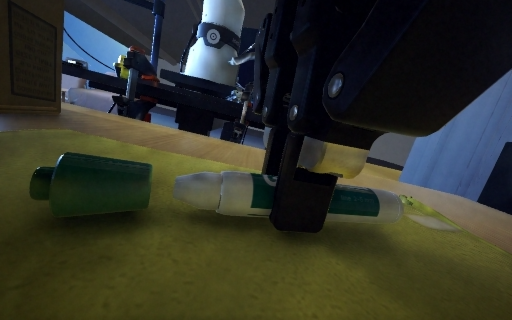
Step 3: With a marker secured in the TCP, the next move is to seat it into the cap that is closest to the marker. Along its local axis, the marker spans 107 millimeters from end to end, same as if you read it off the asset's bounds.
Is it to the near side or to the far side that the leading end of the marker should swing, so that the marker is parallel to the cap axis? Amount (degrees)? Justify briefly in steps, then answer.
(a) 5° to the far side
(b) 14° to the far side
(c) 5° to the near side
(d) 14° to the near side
Leading end at (174, 187)
50 mm back along its center line: (293, 198)
If it were straight, that would be at (279, 190)
The difference has a component of 17.1 px to the near side
At about 1.4 px/mm, that's 17.1 / 1.4 = 12.2 mm
Its tail end leans asin(12.2 / 50) = 14° that way, so its leading end points to the far side
Answer: d
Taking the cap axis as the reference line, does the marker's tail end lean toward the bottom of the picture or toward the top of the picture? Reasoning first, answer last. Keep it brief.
Leading end at (174, 187)
50 mm back along its center line: (293, 198)
If it were straight, that would be at (279, 190)
The difference has a component of 7.5 px toward the bottom of the picture
At about 2.12 px/mm, that's 7.5 / 2.12 = 3.5 mm
Its tail end leans asin(3.5 / 50) = 4° that way, so its leading end points toward the top of the picture
Answer: down
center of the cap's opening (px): (149, 186)
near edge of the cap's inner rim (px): (151, 186)
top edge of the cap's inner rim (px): (151, 165)
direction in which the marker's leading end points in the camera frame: [-0.94, -0.14, -0.30]
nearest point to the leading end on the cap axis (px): (173, 186)
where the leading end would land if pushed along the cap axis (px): (149, 186)
